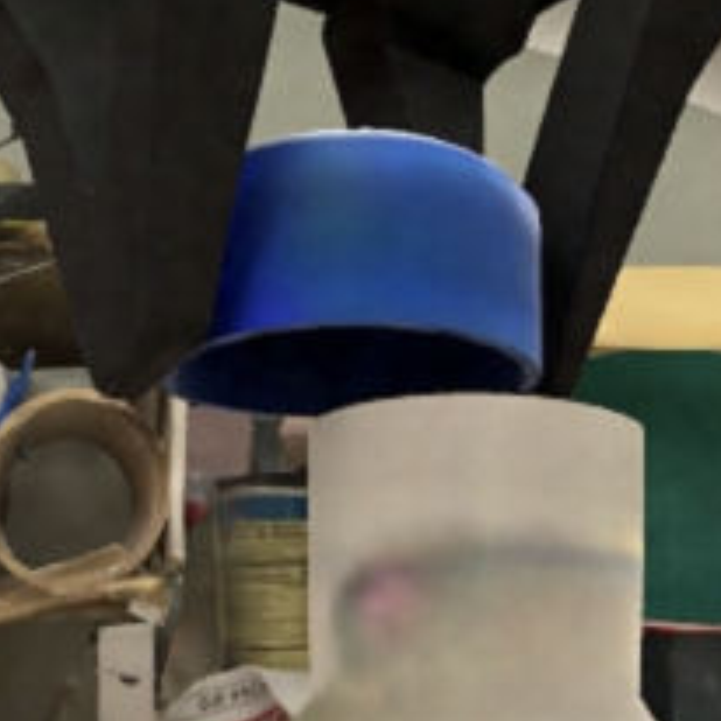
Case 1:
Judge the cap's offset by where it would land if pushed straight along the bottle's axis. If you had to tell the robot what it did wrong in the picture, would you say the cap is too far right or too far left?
I'd say it's too far left.
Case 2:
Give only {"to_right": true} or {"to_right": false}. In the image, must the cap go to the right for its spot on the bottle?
{"to_right": true}
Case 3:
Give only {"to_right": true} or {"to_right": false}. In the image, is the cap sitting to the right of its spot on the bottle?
{"to_right": false}
